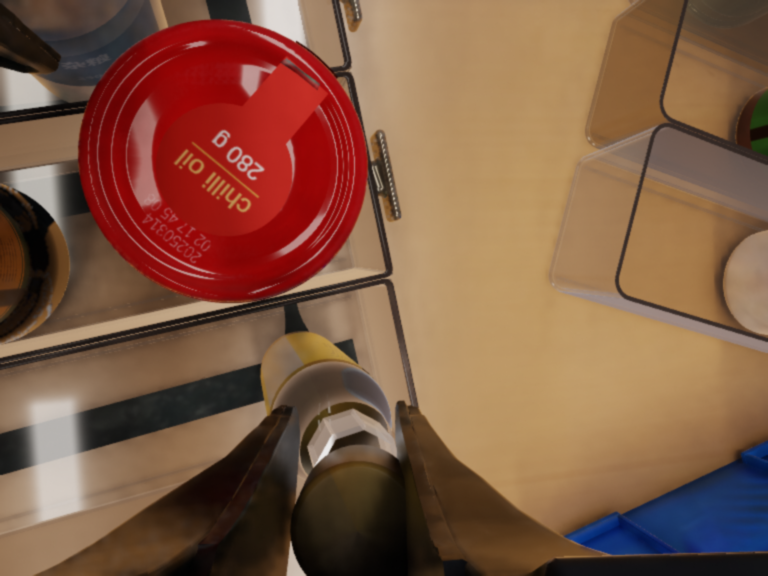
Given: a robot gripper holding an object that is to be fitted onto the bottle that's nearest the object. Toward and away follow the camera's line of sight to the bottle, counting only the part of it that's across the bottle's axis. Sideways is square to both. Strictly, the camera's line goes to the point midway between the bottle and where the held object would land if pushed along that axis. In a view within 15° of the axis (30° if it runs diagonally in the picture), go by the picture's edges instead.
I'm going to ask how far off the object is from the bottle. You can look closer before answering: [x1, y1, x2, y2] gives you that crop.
[280, 346, 510, 576]
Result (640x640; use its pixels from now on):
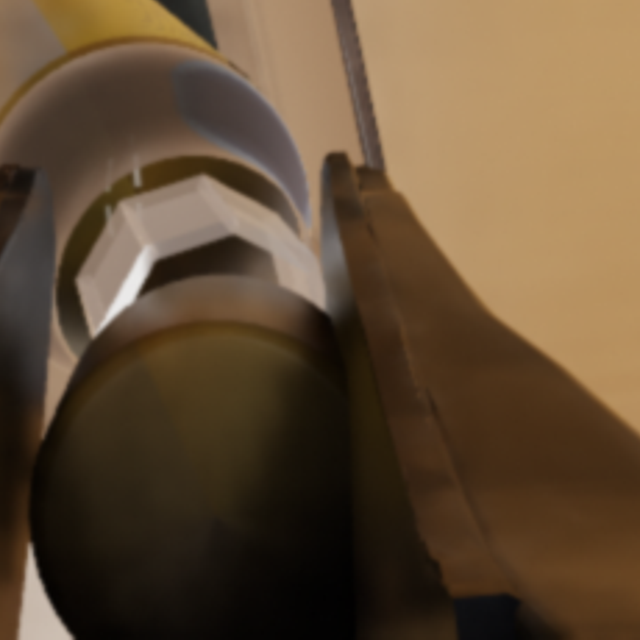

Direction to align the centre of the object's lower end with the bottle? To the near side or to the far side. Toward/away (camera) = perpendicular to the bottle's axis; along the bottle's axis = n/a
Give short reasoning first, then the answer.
Leading end at (221, 438), bottle at (220, 340)
Gap along the axis ≈ 3.8 mm
Pushed straight on, it lands at (212, 421)
Its miss has a component of 65.1 px to the far side
Scale that way ≈ 11.19 px/mm
Offset = 65.1 / 11.19 = 5.8 mm
Final answer: near side

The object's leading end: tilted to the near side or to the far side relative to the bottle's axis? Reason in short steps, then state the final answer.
Leading end at (221, 438)
10 mm back along its center line: (218, 476)
If it were straight, that would be at (246, 488)
The difference has a component of 23.7 px to the near side
At about 12.28 px/mm, that's 23.7 / 12.28 = 1.9 mm
Its back end leans asin(1.9 / 10) = 11° that way, so its leading end points to the far side
Final answer: far side

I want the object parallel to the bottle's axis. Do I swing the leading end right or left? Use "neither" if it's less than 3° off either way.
left

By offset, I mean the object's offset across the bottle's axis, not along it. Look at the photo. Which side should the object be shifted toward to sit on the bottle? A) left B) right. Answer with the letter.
B

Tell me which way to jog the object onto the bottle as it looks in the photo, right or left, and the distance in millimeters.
Right, 3.9 millimeters

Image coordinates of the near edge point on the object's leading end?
(146, 292)
